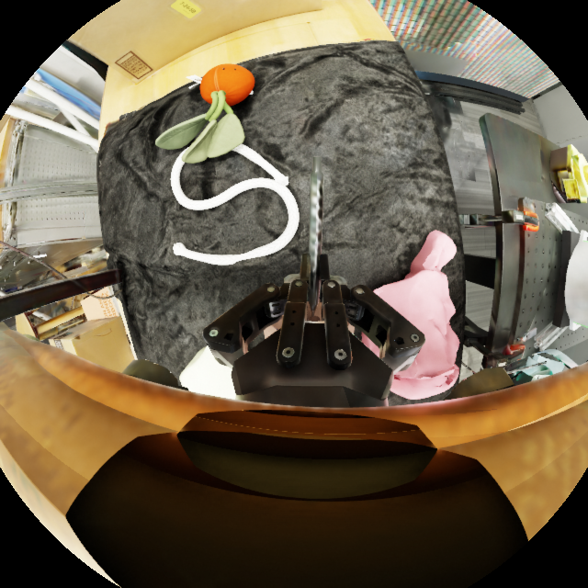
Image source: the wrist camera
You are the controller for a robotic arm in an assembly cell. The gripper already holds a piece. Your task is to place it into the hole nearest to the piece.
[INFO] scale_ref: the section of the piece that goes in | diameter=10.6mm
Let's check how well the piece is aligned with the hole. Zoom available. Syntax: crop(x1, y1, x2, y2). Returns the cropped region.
crop(250, 260, 350, 360)
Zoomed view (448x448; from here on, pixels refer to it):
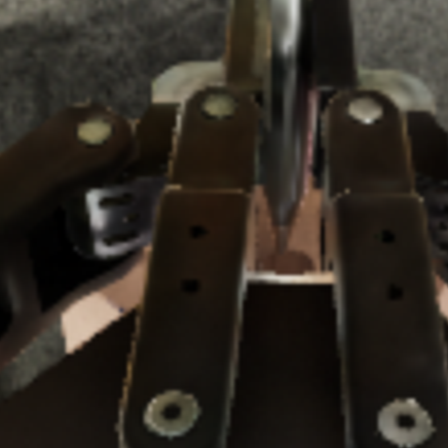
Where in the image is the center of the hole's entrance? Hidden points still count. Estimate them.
(288, 267)
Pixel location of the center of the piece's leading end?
(280, 251)
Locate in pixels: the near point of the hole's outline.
(287, 286)
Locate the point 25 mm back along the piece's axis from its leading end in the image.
(285, 159)
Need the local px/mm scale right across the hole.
4.6
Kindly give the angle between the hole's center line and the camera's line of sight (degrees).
48°
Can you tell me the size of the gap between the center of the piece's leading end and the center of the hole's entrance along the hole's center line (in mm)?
2.8 mm
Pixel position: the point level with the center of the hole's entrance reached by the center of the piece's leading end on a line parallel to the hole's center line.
(280, 261)
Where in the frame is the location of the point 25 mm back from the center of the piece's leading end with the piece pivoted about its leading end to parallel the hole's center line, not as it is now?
(282, 159)
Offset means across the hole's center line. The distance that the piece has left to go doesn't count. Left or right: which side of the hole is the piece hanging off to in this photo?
left
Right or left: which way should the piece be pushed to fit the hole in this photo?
It should be pushed to the right.
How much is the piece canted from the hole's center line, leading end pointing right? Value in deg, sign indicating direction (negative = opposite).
-1
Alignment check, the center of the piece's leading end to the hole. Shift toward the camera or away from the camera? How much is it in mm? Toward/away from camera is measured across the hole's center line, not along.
Toward, 1.9 mm
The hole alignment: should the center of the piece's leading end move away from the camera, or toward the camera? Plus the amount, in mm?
Toward, 1.9 mm
